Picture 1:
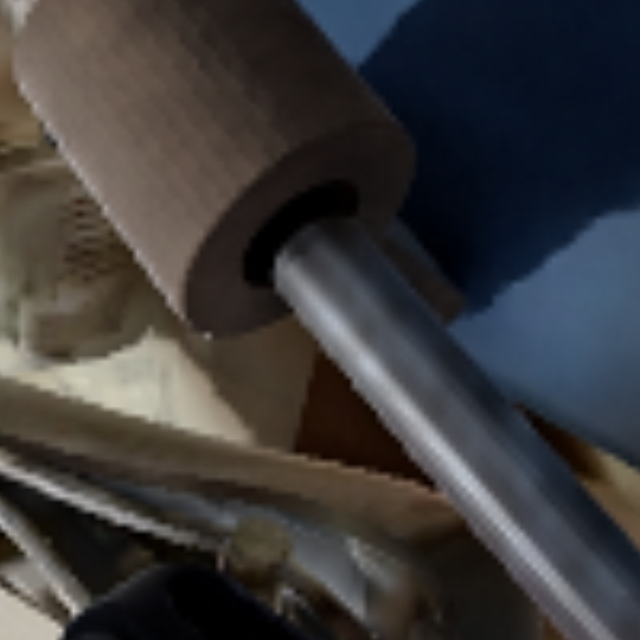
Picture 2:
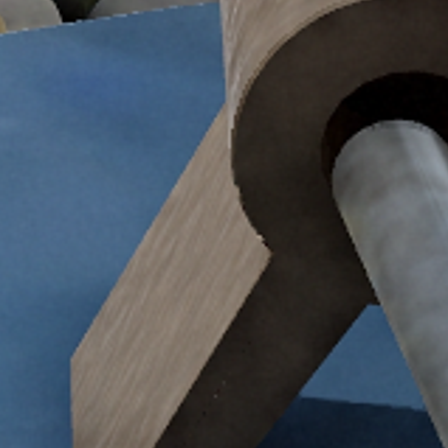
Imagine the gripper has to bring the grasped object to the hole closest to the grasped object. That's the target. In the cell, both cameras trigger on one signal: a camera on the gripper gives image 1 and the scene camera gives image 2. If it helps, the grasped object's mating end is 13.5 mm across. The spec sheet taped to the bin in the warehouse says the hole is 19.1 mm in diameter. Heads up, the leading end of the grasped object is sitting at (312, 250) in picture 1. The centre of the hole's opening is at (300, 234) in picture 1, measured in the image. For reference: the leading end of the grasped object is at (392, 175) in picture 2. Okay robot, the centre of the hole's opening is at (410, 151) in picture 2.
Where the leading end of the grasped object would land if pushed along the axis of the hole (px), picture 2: (391, 168)
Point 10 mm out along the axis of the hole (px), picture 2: (414, 193)
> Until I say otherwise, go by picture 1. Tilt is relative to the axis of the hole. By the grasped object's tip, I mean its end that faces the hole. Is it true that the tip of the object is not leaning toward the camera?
Yes
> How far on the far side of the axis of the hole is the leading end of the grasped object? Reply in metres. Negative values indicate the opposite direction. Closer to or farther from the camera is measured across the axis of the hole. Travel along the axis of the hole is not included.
0.003
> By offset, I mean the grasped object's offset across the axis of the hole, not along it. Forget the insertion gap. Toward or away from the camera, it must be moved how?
Toward the camera
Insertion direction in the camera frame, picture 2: [-0.02, -0.45, 0.89]
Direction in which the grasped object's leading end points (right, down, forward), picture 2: [-0.13, -0.35, 0.93]
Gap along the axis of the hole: 0.002 m
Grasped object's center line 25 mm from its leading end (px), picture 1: (408, 365)
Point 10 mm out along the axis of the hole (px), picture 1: (339, 283)
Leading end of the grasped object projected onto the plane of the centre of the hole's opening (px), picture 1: (305, 241)
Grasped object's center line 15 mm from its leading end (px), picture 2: (415, 224)
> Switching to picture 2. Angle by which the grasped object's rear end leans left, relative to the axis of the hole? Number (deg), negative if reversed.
-7
